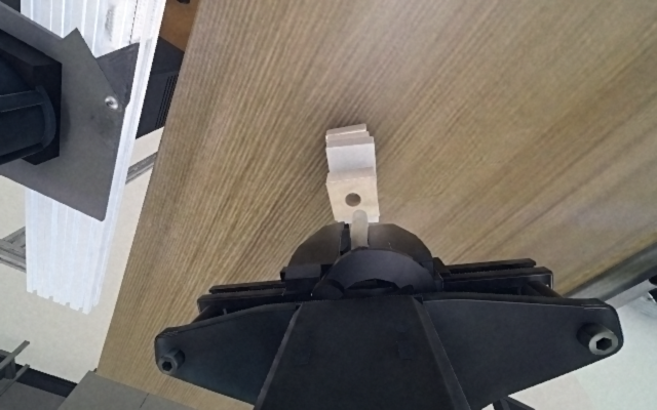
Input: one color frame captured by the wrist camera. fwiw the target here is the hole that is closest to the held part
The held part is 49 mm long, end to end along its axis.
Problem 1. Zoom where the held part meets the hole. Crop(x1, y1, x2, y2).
crop(310, 170, 420, 280)
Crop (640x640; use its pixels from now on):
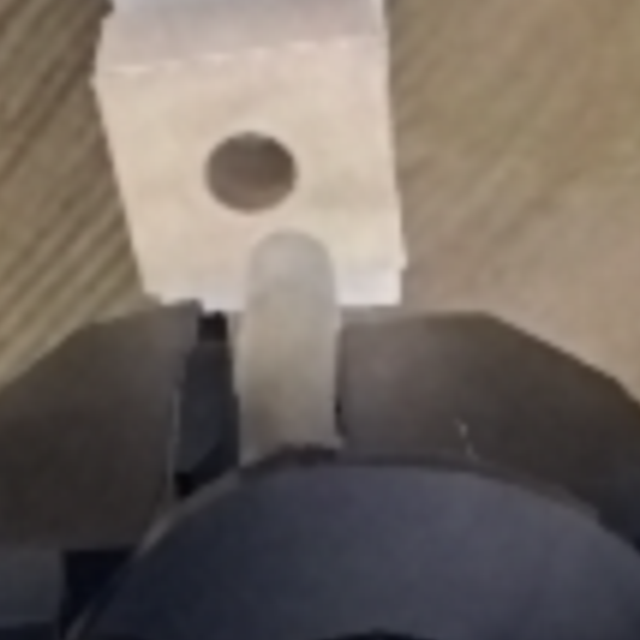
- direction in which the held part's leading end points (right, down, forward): [0.10, -0.27, 0.96]
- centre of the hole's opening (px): (250, 174)
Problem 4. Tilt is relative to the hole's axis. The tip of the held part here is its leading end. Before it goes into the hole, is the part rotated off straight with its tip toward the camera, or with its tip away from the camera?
It's rotated with its tip away from the camera.
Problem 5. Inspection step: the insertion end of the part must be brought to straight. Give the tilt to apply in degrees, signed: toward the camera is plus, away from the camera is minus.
16°
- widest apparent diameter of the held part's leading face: 90 px
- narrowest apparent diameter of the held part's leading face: 85 px
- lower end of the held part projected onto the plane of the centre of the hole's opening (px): (286, 176)
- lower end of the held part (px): (289, 272)
